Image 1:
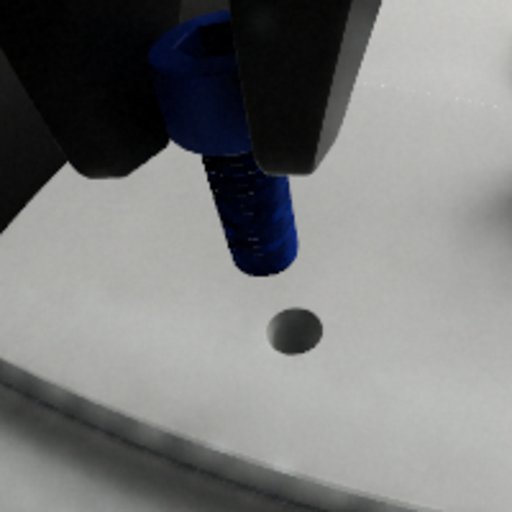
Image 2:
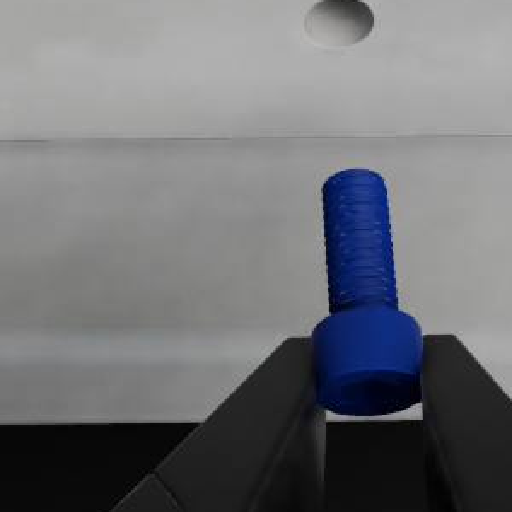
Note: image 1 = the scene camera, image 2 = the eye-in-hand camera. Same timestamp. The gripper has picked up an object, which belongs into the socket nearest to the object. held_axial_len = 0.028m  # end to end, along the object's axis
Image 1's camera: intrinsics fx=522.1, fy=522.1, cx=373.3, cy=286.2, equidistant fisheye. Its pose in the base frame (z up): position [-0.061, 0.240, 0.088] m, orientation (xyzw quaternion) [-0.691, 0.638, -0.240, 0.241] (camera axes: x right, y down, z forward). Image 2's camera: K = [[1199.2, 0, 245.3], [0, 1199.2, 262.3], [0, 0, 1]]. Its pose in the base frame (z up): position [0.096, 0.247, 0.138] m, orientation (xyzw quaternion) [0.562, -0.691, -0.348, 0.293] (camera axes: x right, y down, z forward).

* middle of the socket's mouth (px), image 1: (294, 330)
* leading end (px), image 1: (265, 252)
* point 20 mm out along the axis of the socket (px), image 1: (279, 242)
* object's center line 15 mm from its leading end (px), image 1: (243, 156)
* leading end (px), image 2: (354, 187)
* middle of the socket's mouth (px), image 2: (338, 23)
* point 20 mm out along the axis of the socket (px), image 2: (348, 137)
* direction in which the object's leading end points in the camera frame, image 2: [-0.02, -0.85, 0.52]
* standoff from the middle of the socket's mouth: 0.024 m
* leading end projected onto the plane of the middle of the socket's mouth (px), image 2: (342, 52)
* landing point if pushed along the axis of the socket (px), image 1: (286, 358)

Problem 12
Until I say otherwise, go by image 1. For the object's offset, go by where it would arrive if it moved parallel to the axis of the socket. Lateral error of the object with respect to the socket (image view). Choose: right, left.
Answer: Left

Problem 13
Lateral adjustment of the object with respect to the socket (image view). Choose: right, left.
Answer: Right

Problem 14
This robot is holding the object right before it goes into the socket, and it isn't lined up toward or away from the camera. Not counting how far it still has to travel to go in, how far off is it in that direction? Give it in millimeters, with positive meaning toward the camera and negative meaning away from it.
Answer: +5 mm

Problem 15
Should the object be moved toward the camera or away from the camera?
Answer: away from the camera

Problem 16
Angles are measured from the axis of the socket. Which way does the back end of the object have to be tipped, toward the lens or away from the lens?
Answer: Away from the lens

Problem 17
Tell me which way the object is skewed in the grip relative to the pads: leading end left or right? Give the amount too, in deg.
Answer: 4 degrees left

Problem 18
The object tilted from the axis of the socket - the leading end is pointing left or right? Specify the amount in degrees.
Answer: 2 degrees right

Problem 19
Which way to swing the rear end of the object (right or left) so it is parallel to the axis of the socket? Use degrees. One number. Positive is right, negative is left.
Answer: 2
